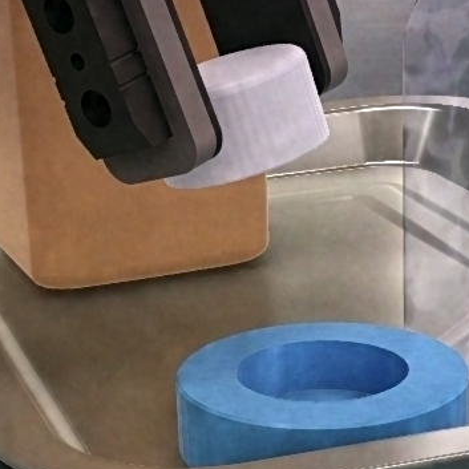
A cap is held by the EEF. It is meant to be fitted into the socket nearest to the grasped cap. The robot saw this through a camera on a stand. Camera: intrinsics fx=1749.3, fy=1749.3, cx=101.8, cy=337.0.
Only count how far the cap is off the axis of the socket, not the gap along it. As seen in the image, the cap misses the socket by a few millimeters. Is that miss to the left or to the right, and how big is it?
To the left, 12 mm
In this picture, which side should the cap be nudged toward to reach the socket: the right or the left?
It should be nudged toward the right.
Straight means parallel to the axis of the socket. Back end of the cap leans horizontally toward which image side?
Left
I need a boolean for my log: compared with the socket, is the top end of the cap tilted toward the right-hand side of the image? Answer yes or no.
no
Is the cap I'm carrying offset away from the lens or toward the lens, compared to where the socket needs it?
It's offset away from the lens.
